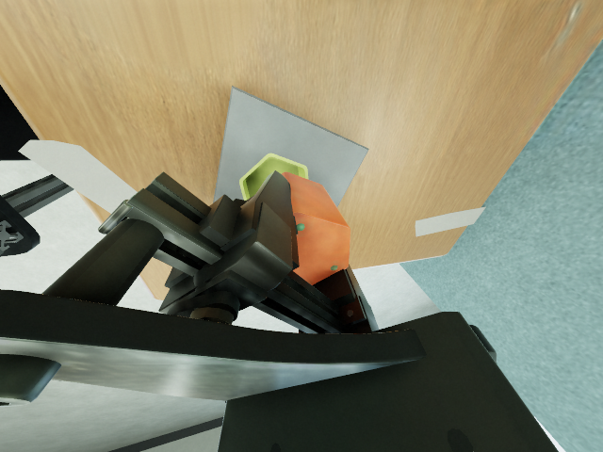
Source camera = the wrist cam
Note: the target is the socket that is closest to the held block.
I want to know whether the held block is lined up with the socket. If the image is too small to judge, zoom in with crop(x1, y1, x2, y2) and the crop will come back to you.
crop(180, 120, 350, 290)
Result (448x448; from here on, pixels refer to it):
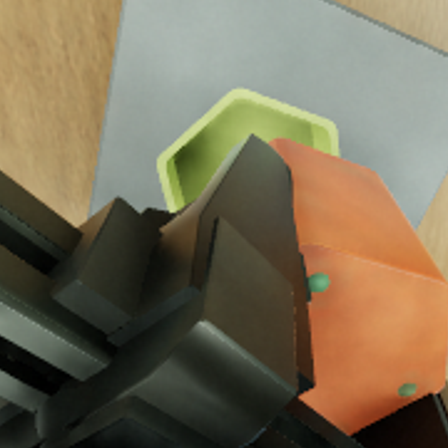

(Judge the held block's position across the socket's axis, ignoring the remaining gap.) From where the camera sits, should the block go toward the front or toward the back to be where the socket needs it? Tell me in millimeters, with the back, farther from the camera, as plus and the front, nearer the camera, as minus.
-1.2 mm

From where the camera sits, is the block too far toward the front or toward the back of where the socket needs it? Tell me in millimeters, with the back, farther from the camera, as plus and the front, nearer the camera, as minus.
+1.2 mm

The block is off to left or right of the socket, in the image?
Right

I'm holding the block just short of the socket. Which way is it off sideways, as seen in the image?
Right.

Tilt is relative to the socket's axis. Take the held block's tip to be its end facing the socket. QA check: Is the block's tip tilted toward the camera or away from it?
The tip is tilted 2° away from the camera.

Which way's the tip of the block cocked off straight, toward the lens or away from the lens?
Away

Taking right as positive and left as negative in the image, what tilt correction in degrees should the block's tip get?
-4°

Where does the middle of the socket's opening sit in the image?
(254, 189)

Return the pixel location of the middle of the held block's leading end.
(290, 236)

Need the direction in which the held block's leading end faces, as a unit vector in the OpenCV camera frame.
[-0.16, -0.57, 0.80]

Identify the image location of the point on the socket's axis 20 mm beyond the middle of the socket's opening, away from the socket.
(266, 228)

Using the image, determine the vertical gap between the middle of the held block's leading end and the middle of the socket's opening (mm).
24.2 mm

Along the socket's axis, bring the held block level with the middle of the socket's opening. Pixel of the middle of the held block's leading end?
(273, 188)
